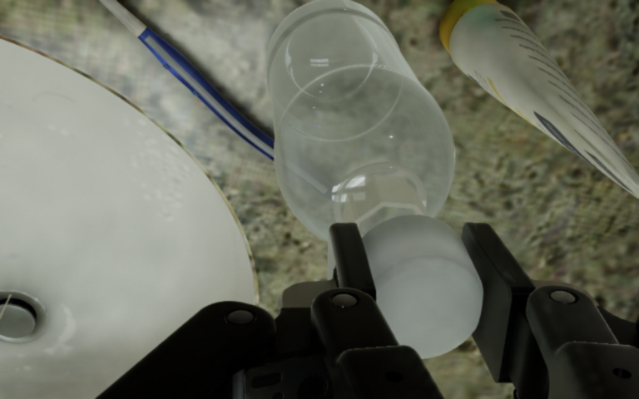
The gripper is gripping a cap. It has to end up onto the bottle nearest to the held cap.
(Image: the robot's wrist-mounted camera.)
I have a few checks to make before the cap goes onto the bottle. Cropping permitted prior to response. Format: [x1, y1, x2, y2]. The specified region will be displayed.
[310, 140, 550, 380]
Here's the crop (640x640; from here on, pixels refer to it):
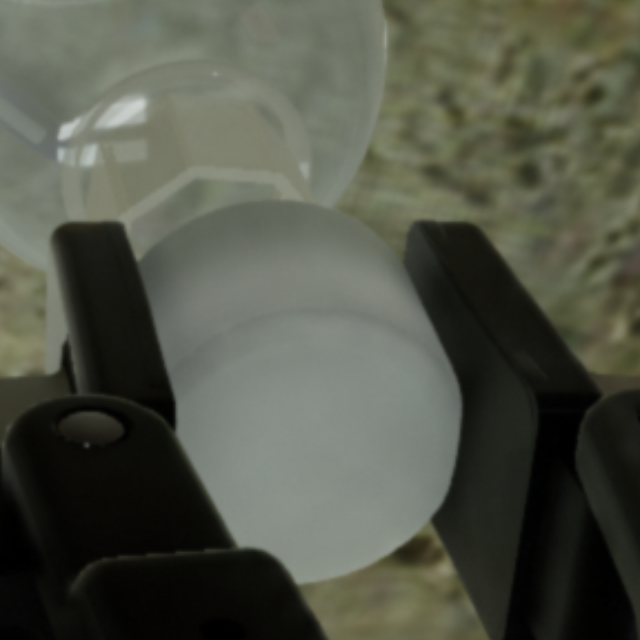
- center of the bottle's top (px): [216, 262]
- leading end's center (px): [261, 338]
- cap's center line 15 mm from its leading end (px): [293, 431]
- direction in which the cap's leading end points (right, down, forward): [-0.06, -0.43, 0.90]
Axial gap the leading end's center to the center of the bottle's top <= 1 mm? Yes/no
no
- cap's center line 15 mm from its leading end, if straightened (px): [296, 440]
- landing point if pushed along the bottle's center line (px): [221, 222]
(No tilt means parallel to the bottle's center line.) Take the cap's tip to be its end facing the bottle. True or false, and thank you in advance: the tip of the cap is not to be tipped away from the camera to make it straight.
True
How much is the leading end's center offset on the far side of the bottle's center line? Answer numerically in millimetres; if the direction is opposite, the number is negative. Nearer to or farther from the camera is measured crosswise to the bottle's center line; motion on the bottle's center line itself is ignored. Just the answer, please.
-4.4
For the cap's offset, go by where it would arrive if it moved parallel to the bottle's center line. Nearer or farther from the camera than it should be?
nearer
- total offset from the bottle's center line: 4.8 mm
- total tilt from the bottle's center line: 3.9 degrees
